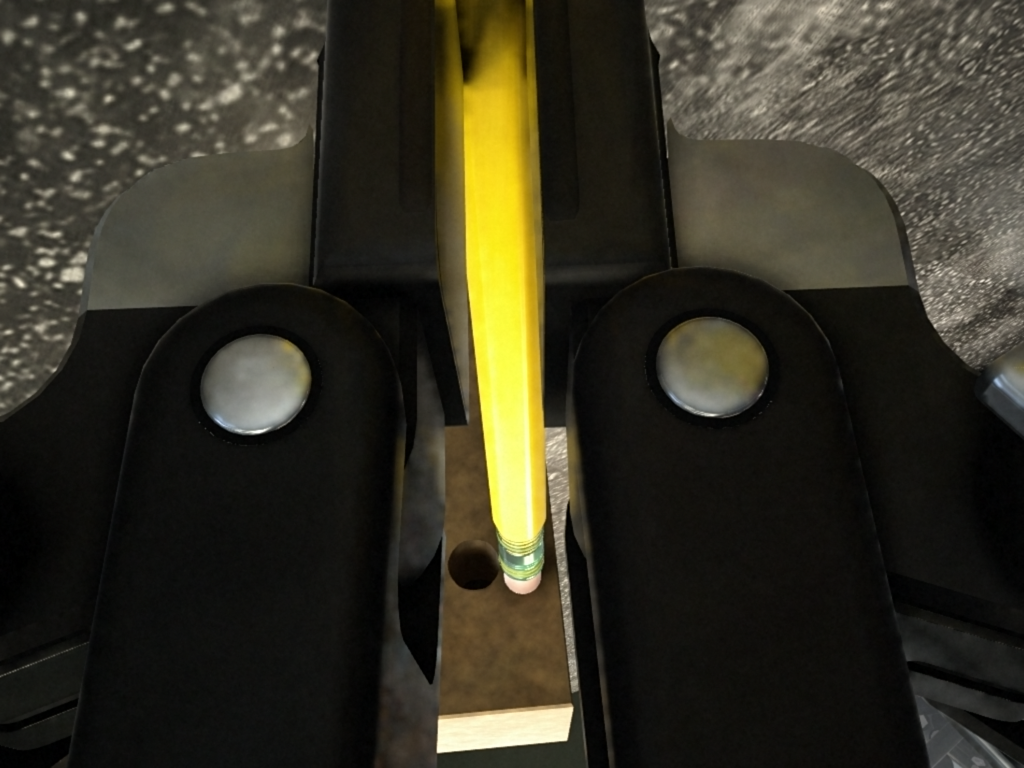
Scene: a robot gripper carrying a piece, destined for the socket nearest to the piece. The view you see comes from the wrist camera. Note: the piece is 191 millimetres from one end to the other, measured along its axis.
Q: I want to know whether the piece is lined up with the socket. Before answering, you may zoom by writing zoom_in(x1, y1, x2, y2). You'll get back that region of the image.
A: zoom_in(400, 430, 680, 710)
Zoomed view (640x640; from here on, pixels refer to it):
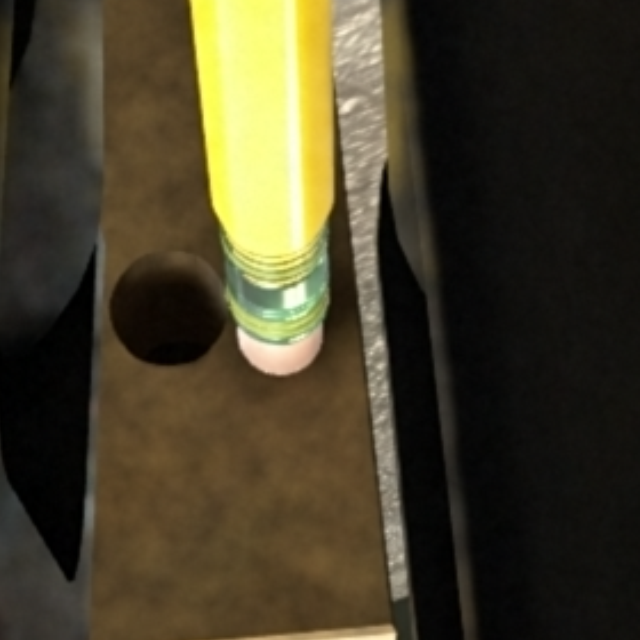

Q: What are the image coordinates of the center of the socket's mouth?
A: (169, 307)

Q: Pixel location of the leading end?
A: (280, 337)

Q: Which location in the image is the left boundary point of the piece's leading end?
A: (239, 342)

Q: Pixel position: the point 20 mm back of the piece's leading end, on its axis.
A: (274, 229)

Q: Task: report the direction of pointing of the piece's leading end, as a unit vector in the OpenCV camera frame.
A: [0.03, 0.52, 0.85]

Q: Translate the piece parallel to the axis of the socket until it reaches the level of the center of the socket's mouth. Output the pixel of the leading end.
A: (280, 343)

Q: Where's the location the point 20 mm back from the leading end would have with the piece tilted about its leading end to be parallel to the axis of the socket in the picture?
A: (278, 252)

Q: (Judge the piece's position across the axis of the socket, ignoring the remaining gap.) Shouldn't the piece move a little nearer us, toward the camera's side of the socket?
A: No

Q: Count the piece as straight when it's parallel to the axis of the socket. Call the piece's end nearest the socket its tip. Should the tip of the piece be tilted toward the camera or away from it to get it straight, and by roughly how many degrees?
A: Away from the camera, 5°

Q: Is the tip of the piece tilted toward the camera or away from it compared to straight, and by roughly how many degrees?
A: Toward the camera, 5°

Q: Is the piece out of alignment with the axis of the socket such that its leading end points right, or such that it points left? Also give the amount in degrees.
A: 0°

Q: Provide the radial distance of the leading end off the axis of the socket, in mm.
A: 8.9 mm
